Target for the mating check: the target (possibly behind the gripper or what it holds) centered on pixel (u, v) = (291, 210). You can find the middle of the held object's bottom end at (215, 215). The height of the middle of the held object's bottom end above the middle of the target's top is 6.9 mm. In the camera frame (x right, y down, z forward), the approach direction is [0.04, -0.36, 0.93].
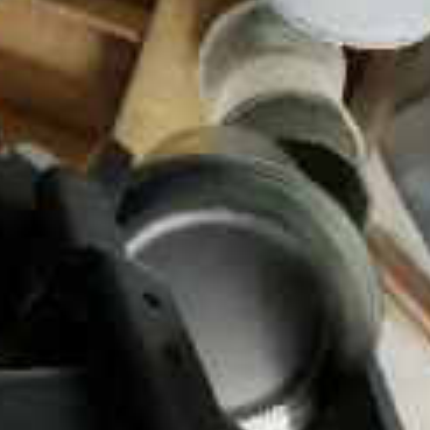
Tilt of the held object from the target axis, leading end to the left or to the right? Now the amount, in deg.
left, 1 degree
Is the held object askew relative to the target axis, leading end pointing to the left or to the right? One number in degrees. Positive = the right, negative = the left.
-1
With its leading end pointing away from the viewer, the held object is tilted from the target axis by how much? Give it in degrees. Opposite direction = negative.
+4
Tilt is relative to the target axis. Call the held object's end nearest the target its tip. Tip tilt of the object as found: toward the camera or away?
As found, the tip is tilted 4° away from the camera.
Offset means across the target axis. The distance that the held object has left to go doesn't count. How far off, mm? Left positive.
20 mm
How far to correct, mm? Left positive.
-20 mm
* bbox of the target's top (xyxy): [211, 133, 372, 281]
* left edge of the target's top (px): (210, 214)
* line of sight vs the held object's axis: 20 degrees
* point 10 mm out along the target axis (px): (294, 225)
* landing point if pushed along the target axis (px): (216, 205)
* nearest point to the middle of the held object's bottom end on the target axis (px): (293, 220)
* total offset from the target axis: 20 mm
